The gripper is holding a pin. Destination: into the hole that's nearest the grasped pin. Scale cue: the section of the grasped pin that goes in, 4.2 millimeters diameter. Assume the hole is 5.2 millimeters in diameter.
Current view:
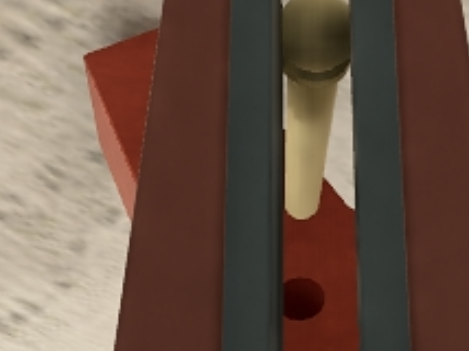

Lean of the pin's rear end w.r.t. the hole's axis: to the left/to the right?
Right
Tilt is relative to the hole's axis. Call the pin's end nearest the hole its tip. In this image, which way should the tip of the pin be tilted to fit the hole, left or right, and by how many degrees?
Right, 4.6 degrees
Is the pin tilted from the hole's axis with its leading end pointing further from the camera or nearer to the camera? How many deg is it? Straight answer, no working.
4.5 degrees further
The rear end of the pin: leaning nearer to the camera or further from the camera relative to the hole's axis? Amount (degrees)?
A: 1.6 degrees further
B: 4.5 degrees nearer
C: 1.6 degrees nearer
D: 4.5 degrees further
B
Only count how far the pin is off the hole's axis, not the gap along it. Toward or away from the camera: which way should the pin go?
Toward the camera
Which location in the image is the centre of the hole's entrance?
[300, 298]
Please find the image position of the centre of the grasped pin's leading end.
[300, 209]
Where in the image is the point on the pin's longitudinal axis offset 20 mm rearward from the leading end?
[312, 81]
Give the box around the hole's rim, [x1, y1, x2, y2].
[275, 277, 325, 320]
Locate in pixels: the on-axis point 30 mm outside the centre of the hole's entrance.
[289, 91]
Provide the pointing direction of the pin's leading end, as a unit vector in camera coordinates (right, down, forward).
[-0.07, 0.76, 0.65]
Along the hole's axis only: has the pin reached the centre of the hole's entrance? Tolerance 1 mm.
No
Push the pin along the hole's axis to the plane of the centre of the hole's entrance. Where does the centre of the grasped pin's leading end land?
[303, 253]
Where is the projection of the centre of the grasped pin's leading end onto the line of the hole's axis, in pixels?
[297, 254]
